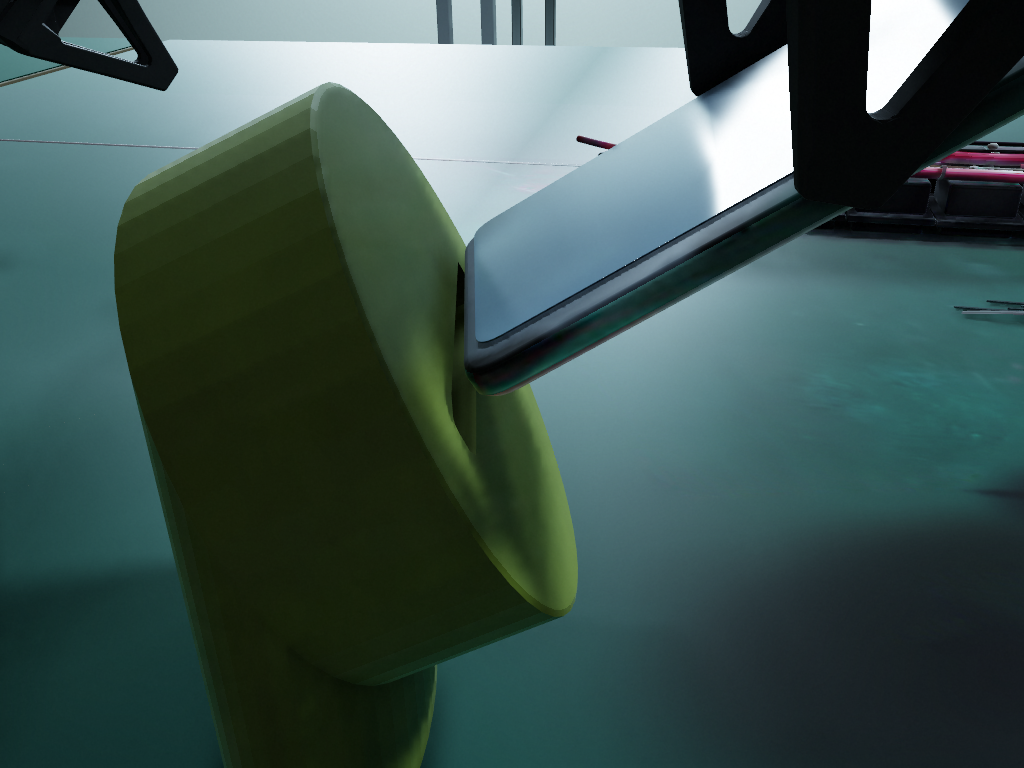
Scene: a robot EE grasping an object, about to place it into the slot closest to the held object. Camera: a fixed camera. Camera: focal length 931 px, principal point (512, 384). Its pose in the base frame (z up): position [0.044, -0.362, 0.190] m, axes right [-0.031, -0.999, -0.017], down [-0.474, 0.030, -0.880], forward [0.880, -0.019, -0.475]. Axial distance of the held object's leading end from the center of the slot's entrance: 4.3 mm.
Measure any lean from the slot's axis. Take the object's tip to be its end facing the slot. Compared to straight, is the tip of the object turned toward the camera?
No
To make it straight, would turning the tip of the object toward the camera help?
Yes
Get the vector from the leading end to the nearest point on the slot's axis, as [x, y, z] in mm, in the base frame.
[-0.2, -2.8, -6.0]
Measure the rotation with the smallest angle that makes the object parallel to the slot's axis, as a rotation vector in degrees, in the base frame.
[5, 0, 0]
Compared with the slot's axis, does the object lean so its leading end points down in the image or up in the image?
down
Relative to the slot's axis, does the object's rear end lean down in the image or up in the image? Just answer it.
up
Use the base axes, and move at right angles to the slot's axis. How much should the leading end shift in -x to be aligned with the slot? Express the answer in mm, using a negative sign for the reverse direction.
0.2
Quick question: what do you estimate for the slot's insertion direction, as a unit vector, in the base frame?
[0.00, 0.91, -0.42]
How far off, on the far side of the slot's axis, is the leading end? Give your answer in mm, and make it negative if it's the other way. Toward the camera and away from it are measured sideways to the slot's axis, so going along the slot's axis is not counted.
-2.3
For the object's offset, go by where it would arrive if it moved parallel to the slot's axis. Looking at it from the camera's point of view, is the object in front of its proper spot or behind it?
front
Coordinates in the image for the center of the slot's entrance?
(465, 345)
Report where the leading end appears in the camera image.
(469, 312)
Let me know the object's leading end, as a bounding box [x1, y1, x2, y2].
[460, 249, 478, 398]
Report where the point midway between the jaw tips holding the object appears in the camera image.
(766, 143)
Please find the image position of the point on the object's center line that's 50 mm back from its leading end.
(673, 196)
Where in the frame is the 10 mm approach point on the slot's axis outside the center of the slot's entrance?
(506, 327)
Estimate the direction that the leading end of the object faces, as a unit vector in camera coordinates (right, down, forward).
[-0.86, 0.47, 0.21]
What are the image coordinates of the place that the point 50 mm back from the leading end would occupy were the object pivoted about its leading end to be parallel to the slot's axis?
(682, 215)
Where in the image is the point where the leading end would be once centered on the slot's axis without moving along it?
(482, 337)
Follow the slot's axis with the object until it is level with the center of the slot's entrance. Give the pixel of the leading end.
(452, 320)
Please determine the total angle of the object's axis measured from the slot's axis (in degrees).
5 degrees
